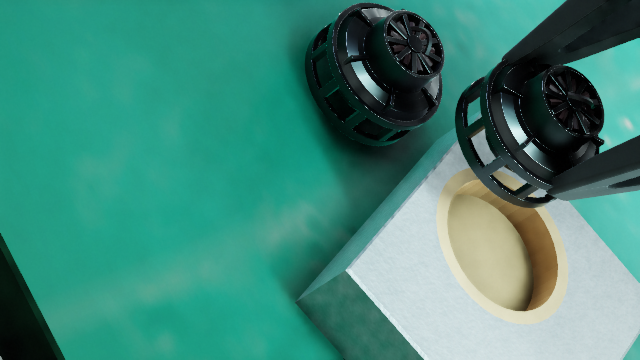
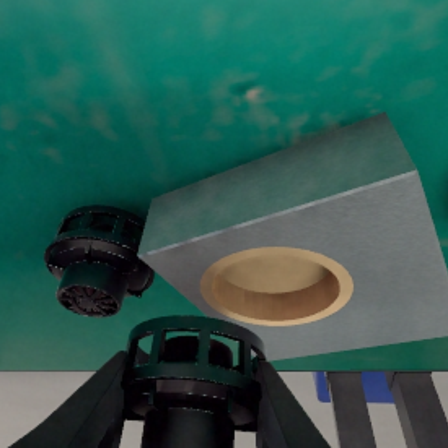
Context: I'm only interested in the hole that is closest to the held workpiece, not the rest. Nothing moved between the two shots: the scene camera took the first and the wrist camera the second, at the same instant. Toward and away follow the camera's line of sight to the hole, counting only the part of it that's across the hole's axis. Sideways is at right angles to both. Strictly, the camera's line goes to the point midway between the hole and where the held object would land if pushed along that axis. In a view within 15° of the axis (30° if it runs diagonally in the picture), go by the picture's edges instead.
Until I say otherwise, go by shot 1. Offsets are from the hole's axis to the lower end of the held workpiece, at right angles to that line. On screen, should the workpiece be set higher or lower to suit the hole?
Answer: lower
